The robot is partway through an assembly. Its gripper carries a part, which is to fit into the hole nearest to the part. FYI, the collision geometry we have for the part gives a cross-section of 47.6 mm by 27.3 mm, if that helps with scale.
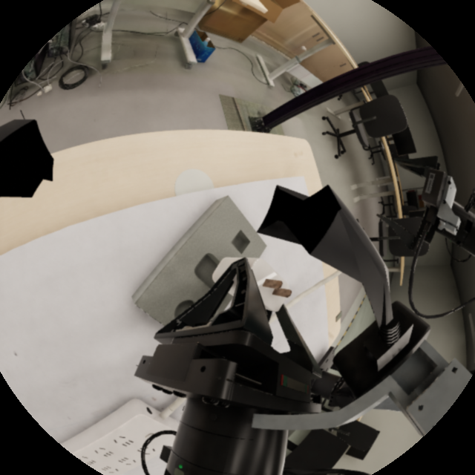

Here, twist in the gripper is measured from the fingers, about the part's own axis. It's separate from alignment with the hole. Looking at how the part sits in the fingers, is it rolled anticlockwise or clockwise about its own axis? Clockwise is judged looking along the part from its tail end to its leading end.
anticlockwise
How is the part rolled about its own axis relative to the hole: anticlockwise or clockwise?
anticlockwise
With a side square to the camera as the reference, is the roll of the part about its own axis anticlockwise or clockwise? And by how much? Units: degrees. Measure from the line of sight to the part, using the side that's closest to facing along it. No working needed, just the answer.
23° clockwise
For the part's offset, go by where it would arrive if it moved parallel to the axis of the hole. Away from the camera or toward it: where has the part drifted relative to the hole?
Away from it
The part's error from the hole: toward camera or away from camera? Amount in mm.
Away from camera, 8 mm.
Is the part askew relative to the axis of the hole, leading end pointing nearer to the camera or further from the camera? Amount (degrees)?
3° further
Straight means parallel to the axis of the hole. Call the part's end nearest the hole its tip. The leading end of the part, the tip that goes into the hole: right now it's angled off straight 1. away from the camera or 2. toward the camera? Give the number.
1
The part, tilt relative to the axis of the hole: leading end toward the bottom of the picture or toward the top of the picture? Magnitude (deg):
1° down
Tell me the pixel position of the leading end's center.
x=233, y=280
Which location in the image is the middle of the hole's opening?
x=216, y=275
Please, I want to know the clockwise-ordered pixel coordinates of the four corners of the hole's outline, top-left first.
x=208, y=250, x=237, y=279, x=223, y=299, x=191, y=271
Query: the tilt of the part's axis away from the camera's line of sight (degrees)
35
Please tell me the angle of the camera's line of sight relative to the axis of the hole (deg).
32
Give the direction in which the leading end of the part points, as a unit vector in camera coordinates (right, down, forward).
[-0.57, 0.07, 0.81]
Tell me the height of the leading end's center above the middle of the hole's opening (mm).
20
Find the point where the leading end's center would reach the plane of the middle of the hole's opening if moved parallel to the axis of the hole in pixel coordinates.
x=222, y=277
